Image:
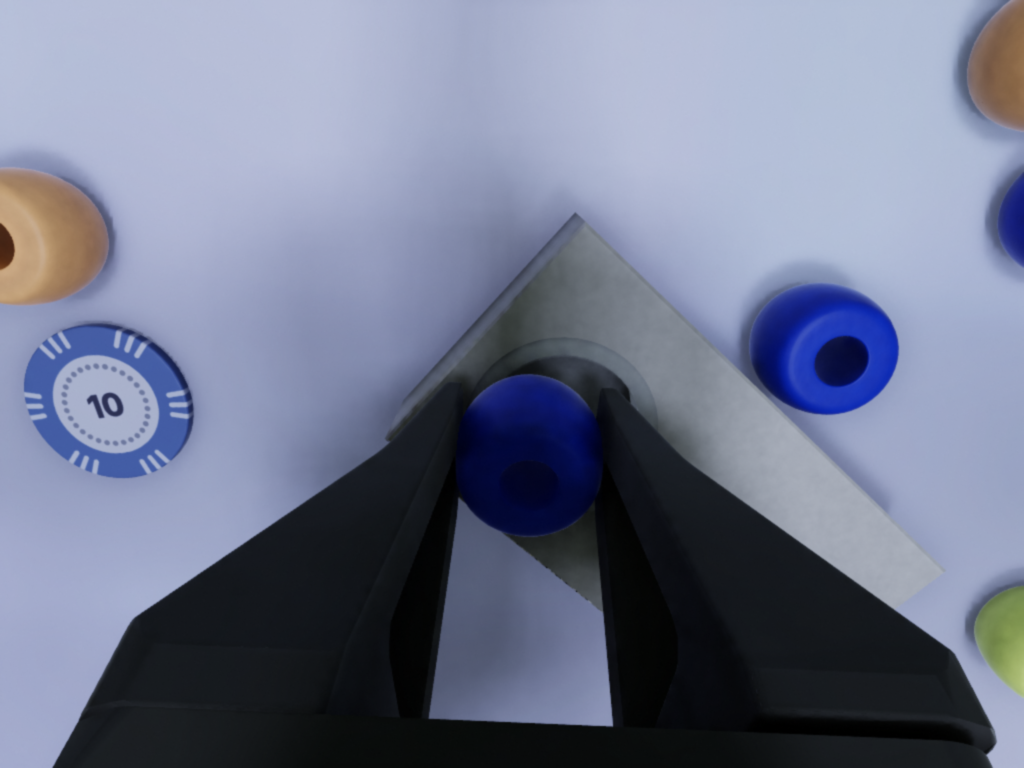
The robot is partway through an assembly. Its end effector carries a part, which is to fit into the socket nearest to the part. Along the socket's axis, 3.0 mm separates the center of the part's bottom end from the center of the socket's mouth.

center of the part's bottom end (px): [528, 425]
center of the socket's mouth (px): [560, 431]
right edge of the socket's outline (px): [640, 424]
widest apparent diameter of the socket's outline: 159 px
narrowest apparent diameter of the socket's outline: 145 px
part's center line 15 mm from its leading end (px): [528, 466]
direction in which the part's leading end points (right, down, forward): [0.02, -0.46, 0.89]
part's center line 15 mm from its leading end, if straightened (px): [529, 456]
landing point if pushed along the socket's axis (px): [528, 419]

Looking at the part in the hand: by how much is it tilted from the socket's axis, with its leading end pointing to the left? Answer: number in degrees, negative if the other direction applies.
-1

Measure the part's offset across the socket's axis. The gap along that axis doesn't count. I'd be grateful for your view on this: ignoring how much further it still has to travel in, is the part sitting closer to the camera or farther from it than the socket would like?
closer

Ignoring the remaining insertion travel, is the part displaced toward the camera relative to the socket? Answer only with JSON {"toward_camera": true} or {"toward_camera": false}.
{"toward_camera": true}

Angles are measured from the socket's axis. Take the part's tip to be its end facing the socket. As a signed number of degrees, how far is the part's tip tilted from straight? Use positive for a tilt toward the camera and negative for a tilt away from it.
+8°

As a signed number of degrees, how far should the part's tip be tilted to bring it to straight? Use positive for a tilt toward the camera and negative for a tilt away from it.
-8°
